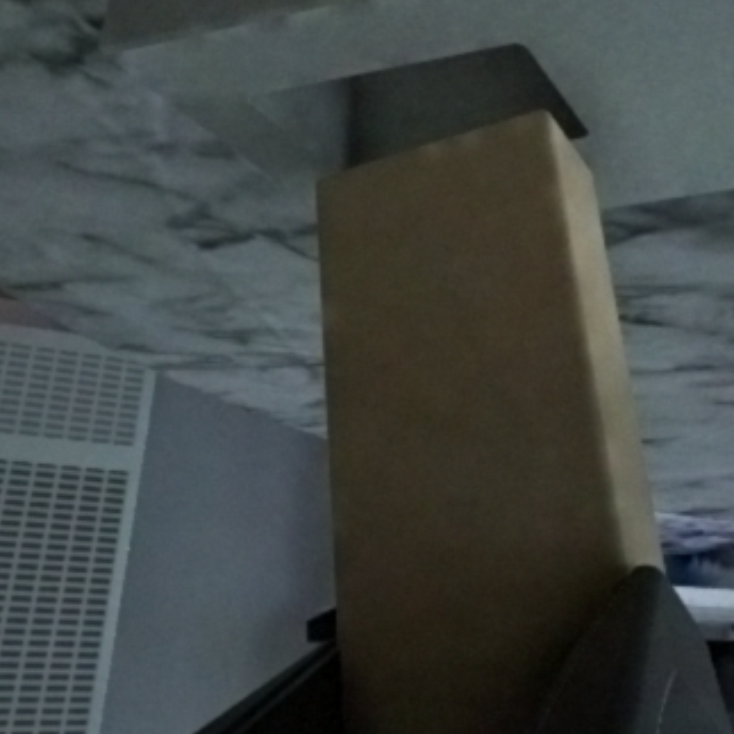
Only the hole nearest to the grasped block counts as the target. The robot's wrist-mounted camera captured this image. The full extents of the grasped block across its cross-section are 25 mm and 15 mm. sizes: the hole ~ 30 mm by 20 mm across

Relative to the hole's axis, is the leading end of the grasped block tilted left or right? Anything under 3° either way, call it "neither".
left

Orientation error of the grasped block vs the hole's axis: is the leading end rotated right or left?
left

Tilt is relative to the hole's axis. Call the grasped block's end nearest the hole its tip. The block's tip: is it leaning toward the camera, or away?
away

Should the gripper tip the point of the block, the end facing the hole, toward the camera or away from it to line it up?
Toward the camera

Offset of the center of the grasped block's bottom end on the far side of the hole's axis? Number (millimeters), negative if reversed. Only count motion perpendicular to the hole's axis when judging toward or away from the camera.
+1.7

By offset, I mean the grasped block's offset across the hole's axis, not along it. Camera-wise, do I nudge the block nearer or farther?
nearer
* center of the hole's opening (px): [423, 117]
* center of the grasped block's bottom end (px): [456, 173]
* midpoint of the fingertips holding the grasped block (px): [498, 636]
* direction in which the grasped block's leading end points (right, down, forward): [-0.16, -0.86, 0.49]
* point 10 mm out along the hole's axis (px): [418, 205]
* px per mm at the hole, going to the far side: 4.6
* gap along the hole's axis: 5.4 mm
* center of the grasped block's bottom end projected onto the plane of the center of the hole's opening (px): [458, 127]
